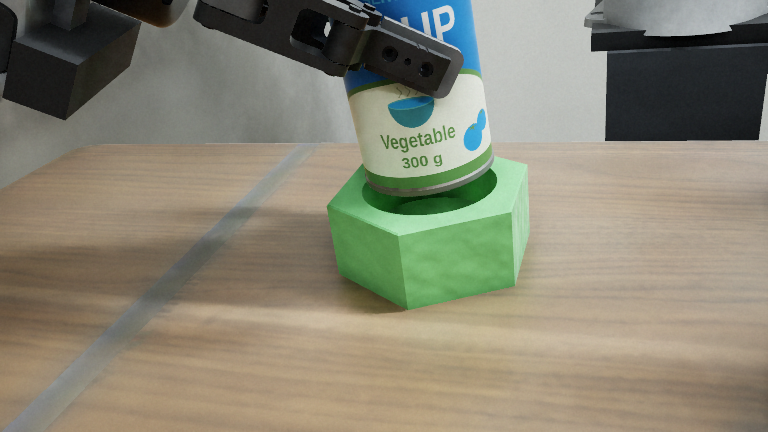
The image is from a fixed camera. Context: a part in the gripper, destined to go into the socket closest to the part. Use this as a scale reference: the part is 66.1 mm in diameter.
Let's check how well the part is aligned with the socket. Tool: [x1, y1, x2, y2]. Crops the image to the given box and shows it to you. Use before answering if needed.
[300, 0, 640, 340]
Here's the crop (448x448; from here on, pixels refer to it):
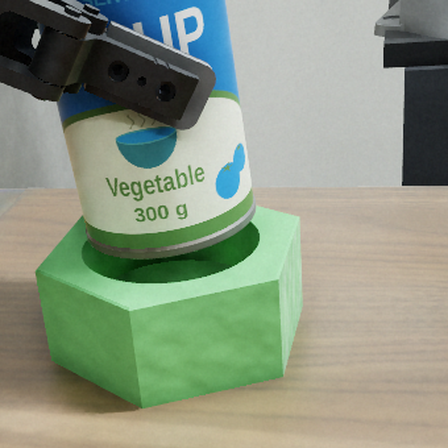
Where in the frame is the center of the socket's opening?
(169, 242)
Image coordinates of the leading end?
(170, 219)
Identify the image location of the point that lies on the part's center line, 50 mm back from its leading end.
(146, 94)
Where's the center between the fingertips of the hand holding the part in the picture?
(188, 73)
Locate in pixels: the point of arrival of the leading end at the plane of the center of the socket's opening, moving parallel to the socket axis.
(171, 227)
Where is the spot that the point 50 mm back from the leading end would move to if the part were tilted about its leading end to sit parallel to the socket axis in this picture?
(157, 92)
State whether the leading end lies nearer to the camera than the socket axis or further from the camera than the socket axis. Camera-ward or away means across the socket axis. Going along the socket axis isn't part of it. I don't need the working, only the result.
further
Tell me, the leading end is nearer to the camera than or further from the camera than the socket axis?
further
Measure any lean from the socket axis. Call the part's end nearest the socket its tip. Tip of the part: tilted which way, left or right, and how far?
4° to the right
